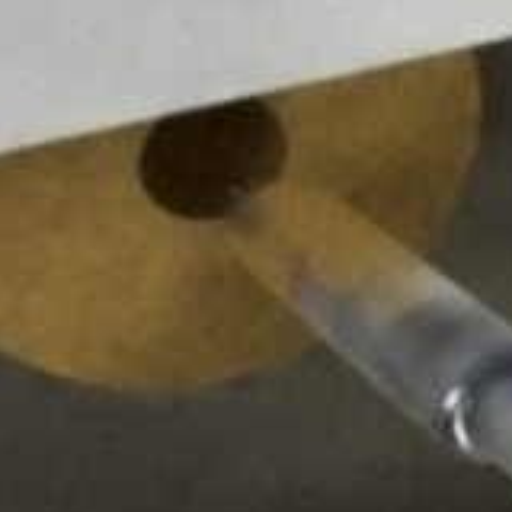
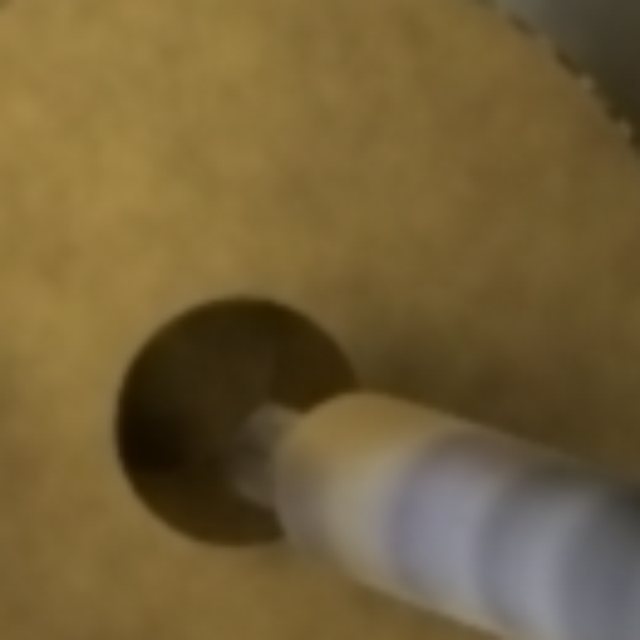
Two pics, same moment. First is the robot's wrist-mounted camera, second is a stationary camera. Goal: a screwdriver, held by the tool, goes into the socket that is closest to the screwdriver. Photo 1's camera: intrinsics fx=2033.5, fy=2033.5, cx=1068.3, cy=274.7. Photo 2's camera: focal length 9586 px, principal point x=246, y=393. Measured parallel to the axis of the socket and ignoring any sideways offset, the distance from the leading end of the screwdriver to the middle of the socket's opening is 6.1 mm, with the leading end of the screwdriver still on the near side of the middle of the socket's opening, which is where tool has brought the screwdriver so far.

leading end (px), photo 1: x=240, y=190
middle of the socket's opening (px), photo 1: x=214, y=157
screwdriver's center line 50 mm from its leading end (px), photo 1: x=450, y=360
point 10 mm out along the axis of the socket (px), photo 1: x=250, y=208
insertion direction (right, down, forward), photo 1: [-0.60, -0.52, 0.61]
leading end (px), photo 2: x=252, y=444
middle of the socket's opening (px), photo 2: x=239, y=422
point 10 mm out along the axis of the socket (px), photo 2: x=271, y=449
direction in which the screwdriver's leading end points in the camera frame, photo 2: [-0.42, -0.15, 0.90]
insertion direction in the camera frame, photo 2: [-0.17, -0.14, 0.97]
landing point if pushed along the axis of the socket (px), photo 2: x=233, y=428
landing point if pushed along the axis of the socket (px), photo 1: x=218, y=159
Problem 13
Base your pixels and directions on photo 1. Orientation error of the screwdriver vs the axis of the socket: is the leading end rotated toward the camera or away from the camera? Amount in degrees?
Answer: away, 13 deg
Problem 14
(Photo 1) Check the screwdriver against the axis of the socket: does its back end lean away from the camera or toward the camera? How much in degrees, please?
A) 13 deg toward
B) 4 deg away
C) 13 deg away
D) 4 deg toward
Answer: A
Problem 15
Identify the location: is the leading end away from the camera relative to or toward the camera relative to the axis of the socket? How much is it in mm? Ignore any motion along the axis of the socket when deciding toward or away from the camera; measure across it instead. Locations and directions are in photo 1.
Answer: away, 0.5 mm
